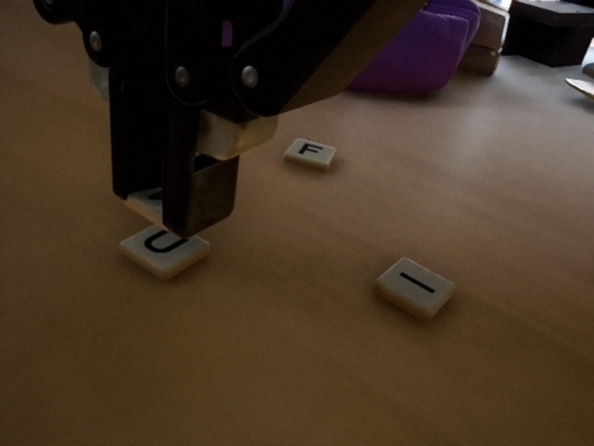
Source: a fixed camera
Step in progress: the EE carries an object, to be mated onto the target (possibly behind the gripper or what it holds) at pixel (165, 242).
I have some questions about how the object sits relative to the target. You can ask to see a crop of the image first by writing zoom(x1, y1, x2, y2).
zoom(60, 140, 260, 340)
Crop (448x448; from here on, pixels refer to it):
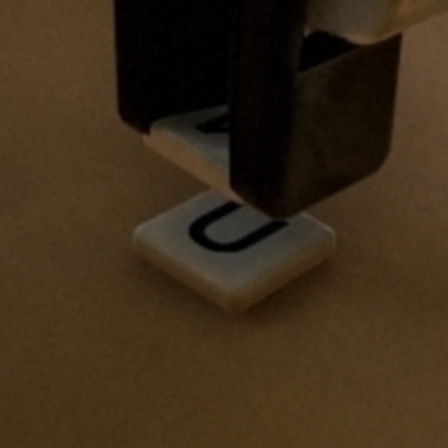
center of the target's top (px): (236, 228)
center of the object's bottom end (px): (244, 162)
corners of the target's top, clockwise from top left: (128, 227), (237, 171), (341, 229), (235, 293)
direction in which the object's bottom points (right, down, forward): [-0.27, 0.88, 0.39]
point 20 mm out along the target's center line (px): (240, 93)
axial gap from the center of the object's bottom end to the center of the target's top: 8.0 mm
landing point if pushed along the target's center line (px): (243, 212)
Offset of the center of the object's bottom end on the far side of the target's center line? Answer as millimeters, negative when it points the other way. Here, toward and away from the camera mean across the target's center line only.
3.5
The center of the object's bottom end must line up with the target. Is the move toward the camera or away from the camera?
toward
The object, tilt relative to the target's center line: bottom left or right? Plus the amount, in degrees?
left, 9°
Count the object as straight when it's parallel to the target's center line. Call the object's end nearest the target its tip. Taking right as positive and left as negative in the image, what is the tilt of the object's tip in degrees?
-9°
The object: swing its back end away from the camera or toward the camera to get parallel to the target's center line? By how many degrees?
toward, 7°
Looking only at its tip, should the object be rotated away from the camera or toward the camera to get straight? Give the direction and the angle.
Away from the camera, 7°
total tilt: 11°
